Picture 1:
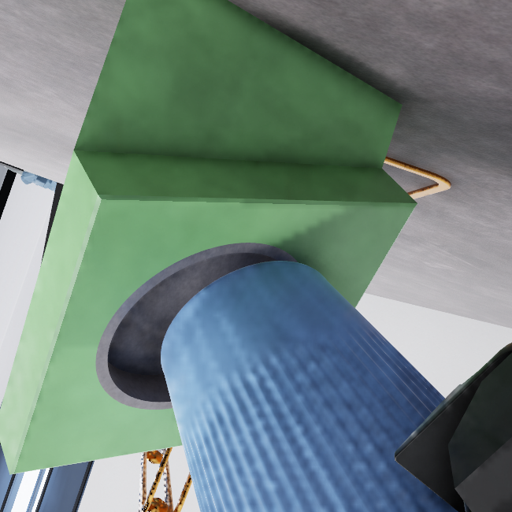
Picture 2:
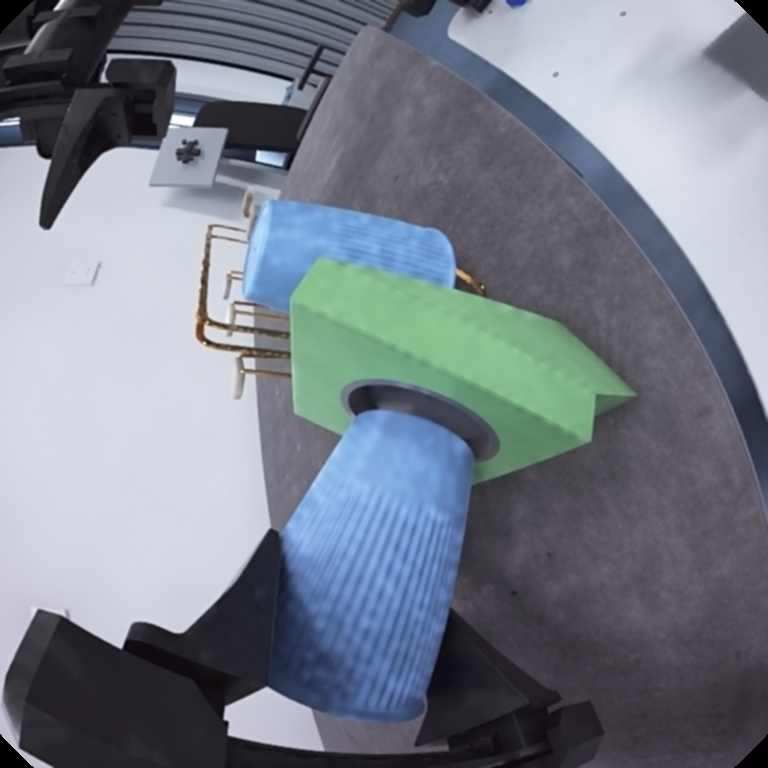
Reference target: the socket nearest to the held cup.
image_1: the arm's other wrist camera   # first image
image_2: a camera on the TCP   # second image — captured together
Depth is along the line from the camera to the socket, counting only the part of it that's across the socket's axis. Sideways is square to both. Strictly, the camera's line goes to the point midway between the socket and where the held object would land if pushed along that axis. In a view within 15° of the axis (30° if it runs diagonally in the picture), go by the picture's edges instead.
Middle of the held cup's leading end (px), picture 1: x=246, y=328
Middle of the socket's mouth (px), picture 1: x=205, y=332
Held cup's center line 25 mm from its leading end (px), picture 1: x=281, y=390
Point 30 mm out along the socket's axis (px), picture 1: x=250, y=408
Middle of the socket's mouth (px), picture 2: x=417, y=427
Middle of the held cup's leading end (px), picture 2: x=413, y=443
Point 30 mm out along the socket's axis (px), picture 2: x=391, y=493
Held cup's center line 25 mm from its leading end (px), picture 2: x=394, y=494
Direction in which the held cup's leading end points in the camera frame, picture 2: [0.35, -0.80, 0.50]
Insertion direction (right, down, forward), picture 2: [0.36, -0.82, 0.44]
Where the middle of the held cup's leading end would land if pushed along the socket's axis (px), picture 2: x=415, y=438
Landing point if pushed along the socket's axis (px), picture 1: x=242, y=322
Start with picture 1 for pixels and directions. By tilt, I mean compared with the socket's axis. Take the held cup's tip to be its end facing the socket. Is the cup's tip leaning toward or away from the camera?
It's leaning away from the camera.
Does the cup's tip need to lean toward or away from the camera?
It needs to lean toward the camera.
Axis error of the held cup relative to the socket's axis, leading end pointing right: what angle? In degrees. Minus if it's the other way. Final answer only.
2.4
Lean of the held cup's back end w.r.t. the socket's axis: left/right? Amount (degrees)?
2.4° left
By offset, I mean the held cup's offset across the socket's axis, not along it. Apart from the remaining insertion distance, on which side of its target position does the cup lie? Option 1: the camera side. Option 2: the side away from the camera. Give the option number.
2
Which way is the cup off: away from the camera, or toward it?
away
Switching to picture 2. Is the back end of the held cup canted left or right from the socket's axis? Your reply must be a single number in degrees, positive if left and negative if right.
-0.8
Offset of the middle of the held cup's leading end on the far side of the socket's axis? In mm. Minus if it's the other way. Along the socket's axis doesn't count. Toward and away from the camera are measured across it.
12.8
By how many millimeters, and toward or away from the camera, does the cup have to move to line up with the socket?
12.8 mm toward the camera.
